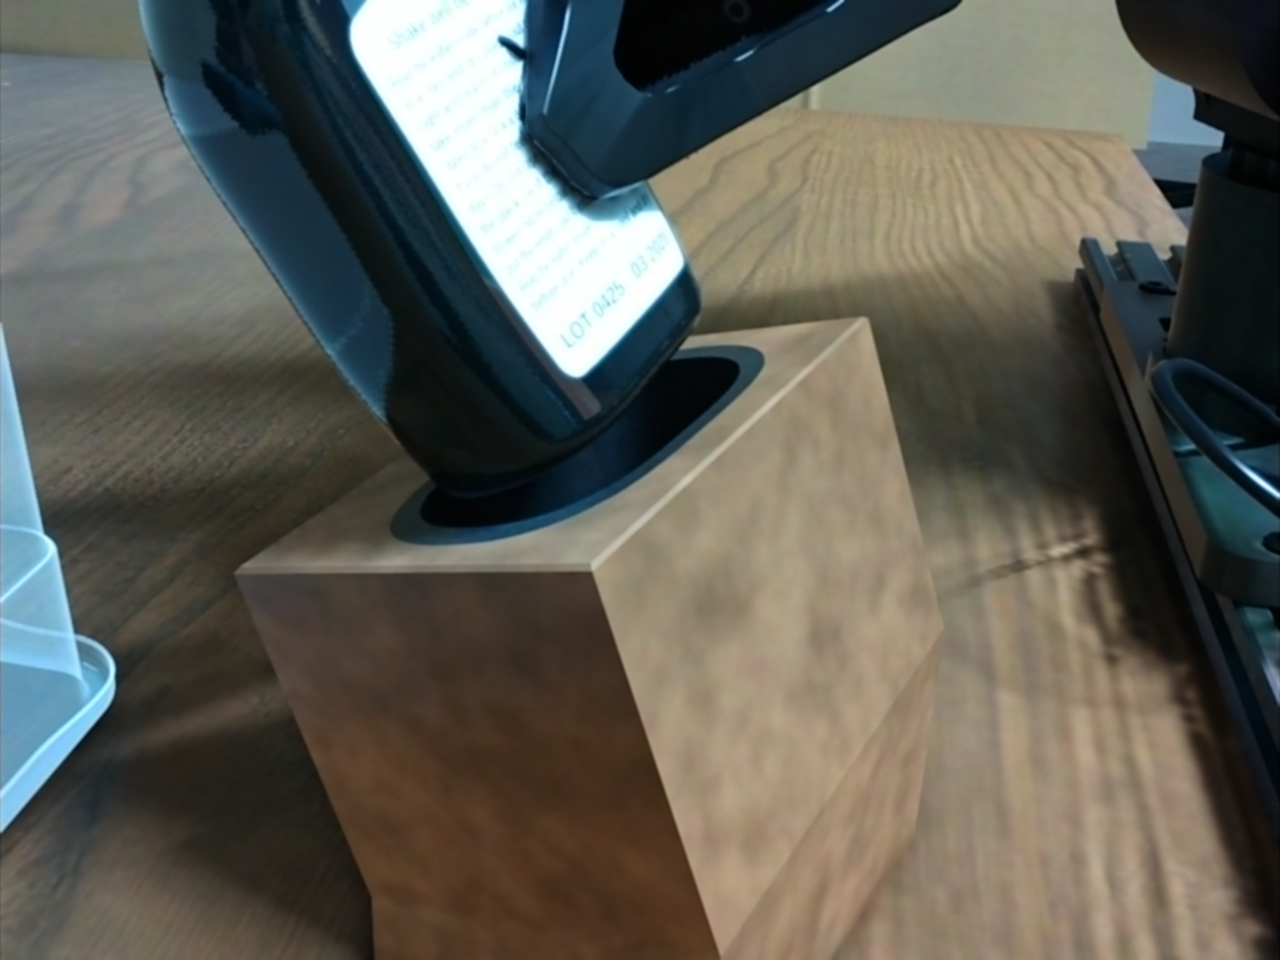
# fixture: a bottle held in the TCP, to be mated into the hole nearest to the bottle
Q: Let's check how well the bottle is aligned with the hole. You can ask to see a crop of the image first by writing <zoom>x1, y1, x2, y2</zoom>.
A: <zoom>230, 0, 990, 760</zoom>
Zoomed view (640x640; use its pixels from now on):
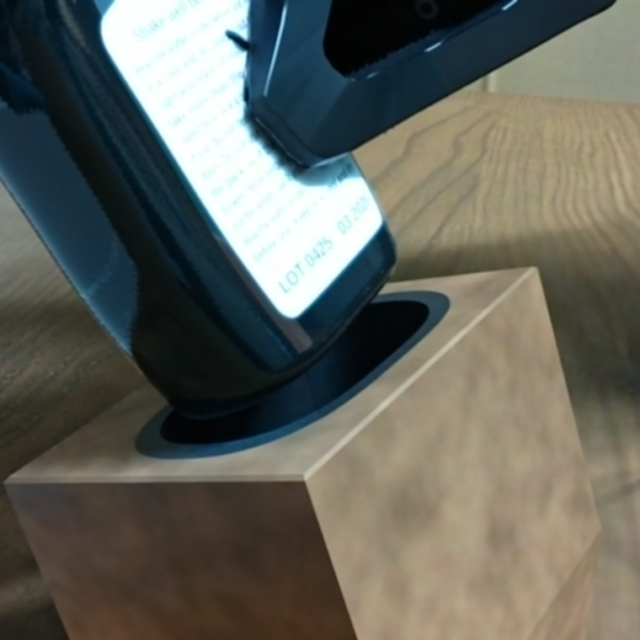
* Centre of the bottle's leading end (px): (299, 338)
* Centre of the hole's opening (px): (300, 365)
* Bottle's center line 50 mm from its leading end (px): (123, 66)
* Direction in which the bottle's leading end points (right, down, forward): [0.52, 0.80, 0.32]
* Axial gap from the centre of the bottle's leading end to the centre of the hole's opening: 6 mm
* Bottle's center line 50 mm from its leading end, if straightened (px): (200, 30)
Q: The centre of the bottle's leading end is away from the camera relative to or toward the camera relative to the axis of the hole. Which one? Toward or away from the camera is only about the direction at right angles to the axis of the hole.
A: Toward
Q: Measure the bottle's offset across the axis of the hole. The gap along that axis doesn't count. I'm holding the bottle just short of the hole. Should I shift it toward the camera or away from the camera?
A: I should shift it away from the camera.
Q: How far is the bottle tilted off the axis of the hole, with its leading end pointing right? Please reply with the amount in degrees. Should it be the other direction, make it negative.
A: 15
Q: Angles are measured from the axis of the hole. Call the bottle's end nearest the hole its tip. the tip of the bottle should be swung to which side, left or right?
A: left
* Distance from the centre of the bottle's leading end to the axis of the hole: 6 mm
